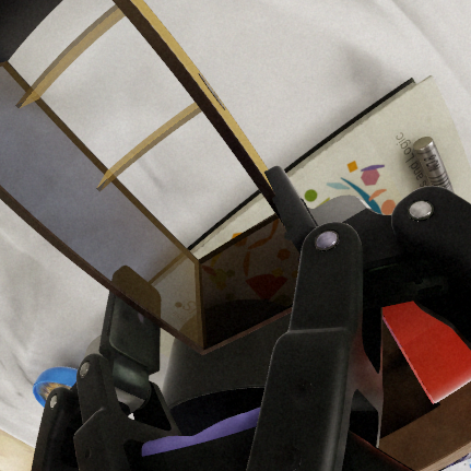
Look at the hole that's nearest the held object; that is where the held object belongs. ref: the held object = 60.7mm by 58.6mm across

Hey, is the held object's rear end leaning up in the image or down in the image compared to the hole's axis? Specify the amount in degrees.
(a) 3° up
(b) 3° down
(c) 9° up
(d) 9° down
d
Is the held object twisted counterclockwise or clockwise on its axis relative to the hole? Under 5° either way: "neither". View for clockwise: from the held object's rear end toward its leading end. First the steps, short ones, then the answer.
Across its leading end, its midline runs from (199, 304) to (310, 242)
Matched to the hole, that would run from (199, 306) to (310, 240)
So it's rolled about 2° clockwise
So: neither
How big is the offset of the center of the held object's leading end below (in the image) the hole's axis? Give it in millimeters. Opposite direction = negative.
-7.0
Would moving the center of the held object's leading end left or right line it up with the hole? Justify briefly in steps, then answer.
Leading end at (252, 275), hole at (386, 394)
Gap along the axis ≈ 146.7 mm
Pushed straight in, it lands at (373, 391)
Its miss has a component of 12.7 px left
Scale that way ≈ 1.3 px/mm
Offset = 12.7 / 1.3 = 9.8 mm
So: right
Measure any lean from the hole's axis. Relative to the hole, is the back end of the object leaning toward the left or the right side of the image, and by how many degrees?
Toward the right side, 8 degrees
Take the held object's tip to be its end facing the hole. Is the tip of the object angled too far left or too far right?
Too far left
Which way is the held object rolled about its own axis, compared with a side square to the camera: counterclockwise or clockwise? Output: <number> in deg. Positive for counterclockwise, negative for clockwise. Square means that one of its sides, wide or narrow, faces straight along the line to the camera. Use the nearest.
-19
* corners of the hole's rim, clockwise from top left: (340, 383), (406, 342), (440, 404), (362, 447)
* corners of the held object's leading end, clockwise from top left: (197, 265), (292, 208), (334, 289), (202, 355)
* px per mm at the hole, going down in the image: 1.2
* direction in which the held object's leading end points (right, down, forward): [0.52, 0.58, 0.62]
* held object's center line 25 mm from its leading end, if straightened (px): (214, 238)
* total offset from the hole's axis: 12.0 mm
